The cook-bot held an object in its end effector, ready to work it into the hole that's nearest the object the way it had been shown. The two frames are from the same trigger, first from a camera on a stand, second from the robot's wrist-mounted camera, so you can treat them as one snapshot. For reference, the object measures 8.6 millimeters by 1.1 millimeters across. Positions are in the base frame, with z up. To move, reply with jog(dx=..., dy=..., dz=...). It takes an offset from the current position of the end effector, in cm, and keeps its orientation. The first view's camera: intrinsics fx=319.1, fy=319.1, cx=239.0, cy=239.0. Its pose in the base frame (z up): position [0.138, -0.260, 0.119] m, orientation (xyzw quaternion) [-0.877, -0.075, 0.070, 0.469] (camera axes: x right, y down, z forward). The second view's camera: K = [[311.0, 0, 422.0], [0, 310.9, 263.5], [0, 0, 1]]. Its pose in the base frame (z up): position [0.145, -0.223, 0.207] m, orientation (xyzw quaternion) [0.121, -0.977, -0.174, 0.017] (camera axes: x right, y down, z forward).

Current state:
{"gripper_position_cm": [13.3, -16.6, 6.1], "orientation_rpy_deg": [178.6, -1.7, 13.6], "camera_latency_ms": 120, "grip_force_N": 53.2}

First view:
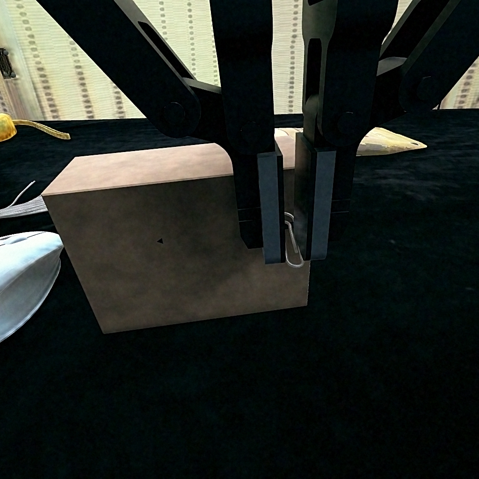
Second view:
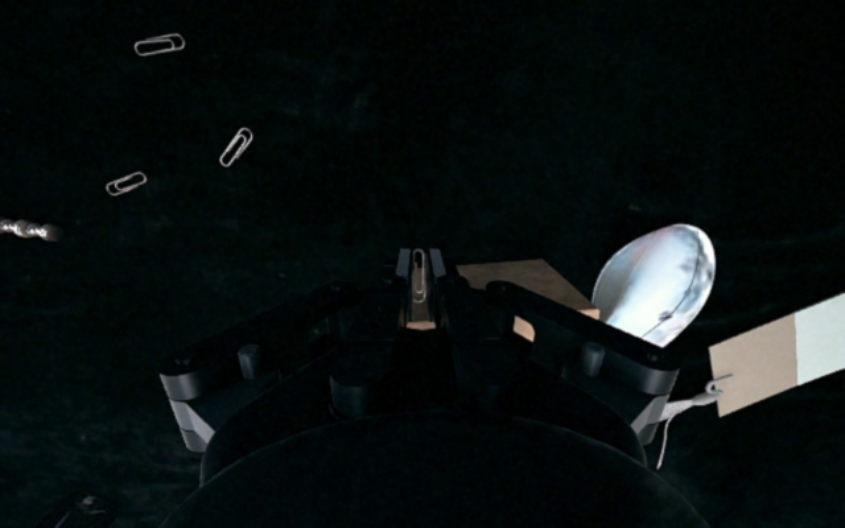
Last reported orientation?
[178.6, -1.7, 13.6]
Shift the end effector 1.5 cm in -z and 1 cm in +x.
jog(dx=1.0, dy=0.0, dz=-1.5)
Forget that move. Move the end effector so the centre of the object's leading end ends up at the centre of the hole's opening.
jog(dx=-0.1, dy=0.1, dz=-0.7)
